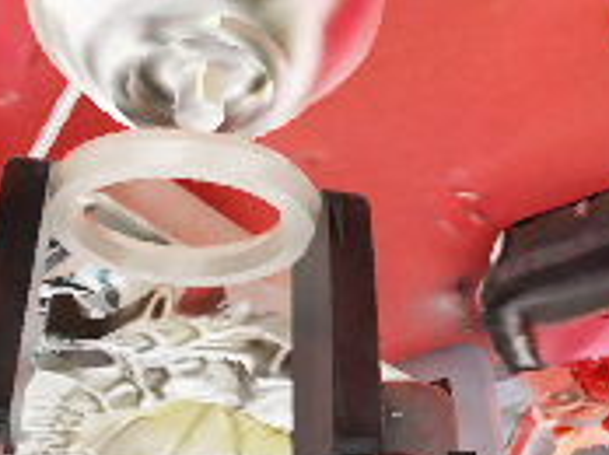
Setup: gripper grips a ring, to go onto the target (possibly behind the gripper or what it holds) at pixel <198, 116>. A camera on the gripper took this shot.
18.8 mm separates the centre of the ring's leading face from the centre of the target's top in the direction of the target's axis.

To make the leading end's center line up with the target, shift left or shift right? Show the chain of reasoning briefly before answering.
Leading end at (181, 199), target at (198, 116)
Gap along the axis ≈ 18.8 mm
Pushed straight on, it lands at (187, 105)
Its miss has a component of 12.0 px left
Scale that way ≈ 6.23 px/mm
Offset = 12.0 / 6.23 = 1.9 mm
Final answer: right

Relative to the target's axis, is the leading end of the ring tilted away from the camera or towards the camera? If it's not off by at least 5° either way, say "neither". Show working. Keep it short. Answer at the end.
If it were straight, the ring would be seen about 54° from end-on
It's seen about 61° from end-on
Its back end leans 61 - 54 = 7° away from the camera, so its leading end points towards the camera
Final answer: towards

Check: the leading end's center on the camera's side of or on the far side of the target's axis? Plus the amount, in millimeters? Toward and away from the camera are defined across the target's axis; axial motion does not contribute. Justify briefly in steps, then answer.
Leading end at (181, 199), target at (198, 116)
Gap along the axis ≈ 18.8 mm
Pushed straight on, it lands at (187, 105)
Its miss has a component of 10.3 px towards the camera
Scale that way ≈ 4.11 px/mm
Offset = 10.3 / 4.11 = 2.5 mm
Final answer: camera's side, 2.5 mm
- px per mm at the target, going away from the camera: 4.1
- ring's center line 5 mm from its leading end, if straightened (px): (180, 227)
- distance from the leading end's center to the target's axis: 3.2 mm
